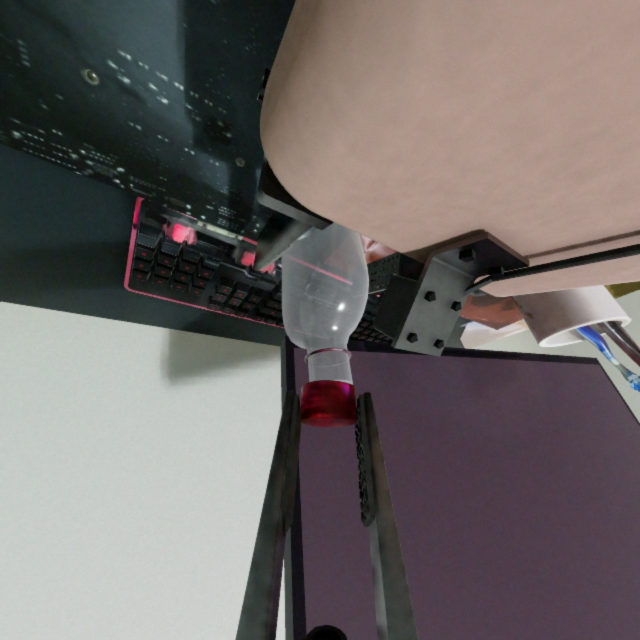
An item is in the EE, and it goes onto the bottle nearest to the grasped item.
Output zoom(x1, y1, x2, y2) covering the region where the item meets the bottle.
zoom(280, 350, 380, 450)
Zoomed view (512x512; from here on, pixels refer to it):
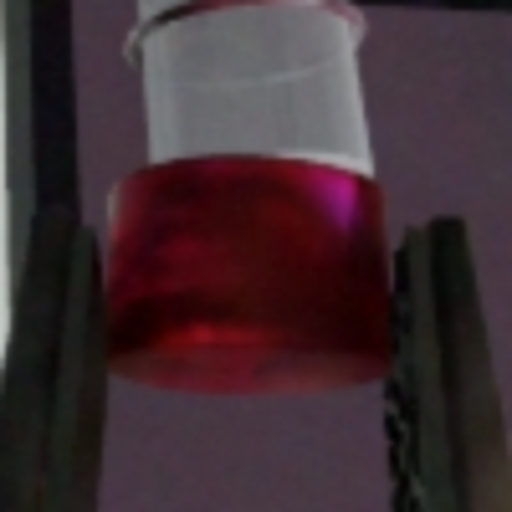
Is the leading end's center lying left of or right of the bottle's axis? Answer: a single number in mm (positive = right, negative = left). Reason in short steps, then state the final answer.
Leading end at (246, 198), bottle at (263, 185)
Gap along the axis ≈ 2.6 mm
Pushed straight on, it lands at (243, 174)
Its miss has a component of 17.8 px left
Scale that way ≈ 8.96 px/mm
Offset = 17.8 / 8.96 = 2.0 mm
=> -2.0
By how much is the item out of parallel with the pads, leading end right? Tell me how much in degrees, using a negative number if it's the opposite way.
-1
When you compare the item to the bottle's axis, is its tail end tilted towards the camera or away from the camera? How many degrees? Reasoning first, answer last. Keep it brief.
If it were straight, the item would be seen about 76° from end-on
It's seen about 74° from end-on
Its tail end leans 76 - 74 = 2° towards the camera, so its leading end points away from the camera
=> 2° towards
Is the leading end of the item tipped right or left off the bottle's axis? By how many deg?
6° right
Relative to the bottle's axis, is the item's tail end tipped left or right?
Left
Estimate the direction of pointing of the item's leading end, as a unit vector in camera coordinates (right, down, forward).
[0.01, -0.85, 0.52]
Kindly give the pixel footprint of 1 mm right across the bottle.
8.8
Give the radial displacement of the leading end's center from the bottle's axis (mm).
5.7
